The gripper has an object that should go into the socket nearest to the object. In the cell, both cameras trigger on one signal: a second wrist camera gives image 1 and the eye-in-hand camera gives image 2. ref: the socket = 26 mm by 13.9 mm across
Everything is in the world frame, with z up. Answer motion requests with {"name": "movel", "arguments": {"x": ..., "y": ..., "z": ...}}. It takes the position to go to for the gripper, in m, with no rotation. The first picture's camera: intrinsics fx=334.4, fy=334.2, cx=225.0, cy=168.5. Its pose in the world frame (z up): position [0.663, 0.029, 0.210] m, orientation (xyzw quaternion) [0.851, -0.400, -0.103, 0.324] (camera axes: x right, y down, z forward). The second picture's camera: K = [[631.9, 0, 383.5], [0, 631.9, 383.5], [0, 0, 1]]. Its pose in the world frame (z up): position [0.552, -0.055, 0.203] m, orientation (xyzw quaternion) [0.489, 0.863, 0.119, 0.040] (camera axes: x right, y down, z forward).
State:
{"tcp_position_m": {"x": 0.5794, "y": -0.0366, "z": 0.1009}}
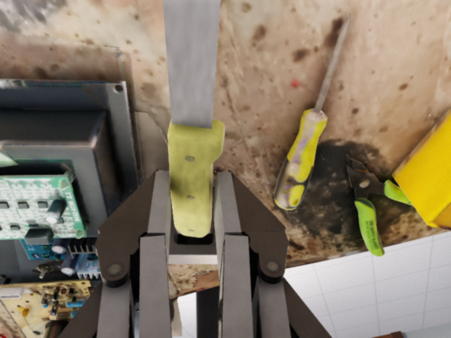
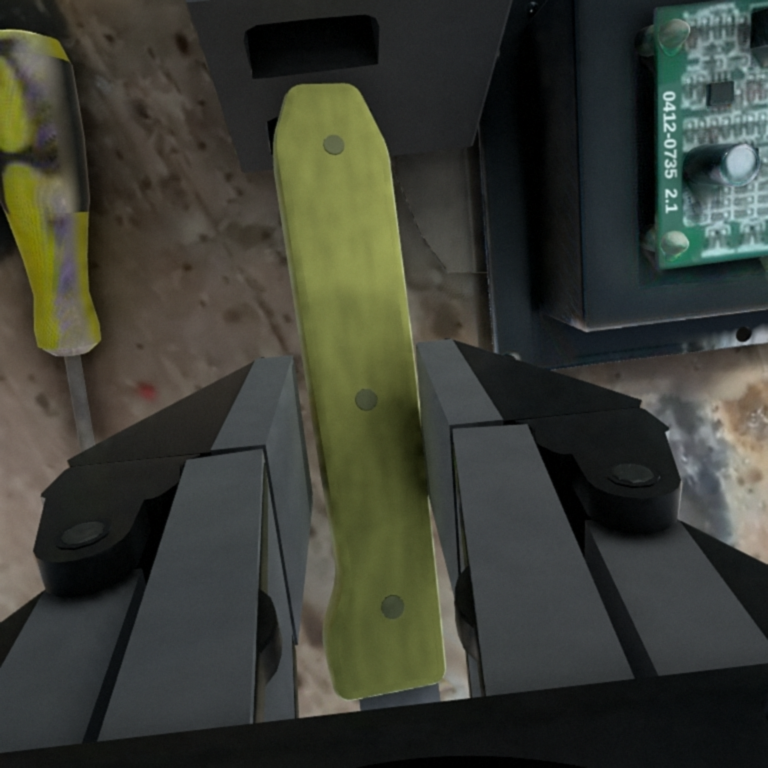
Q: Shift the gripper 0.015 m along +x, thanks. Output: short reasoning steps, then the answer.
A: Now at {"x": 0.5794, "y": -0.0366, "z": 0.1009}
Move by {"x": 0.0150, "y": 0.0000, "z": 0.0000}
x: 0.5794 + 0.0150 = 0.5944
y: -0.0366 + 0.0000 = -0.0366
z: 0.1009 + 0.0000 = 0.1009
Final answer: {"name": "movel", "arguments": {"x": 0.5944, "y": -0.0366, "z": 0.1009}}
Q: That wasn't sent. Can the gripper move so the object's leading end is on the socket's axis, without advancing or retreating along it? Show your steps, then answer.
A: Now at {"x": 0.5794, "y": -0.0366, "z": 0.1009}
Move by {"x": 0.0002, "y": -0.0001, "z": -0.0001}
x: 0.5794 + 0.0002 = 0.5796
y: -0.0366 - 0.0001 = -0.0367
z: 0.1009 - 0.0001 = 0.1008
Final answer: {"name": "movel", "arguments": {"x": 0.5796, "y": -0.0367, "z": 0.1008}}
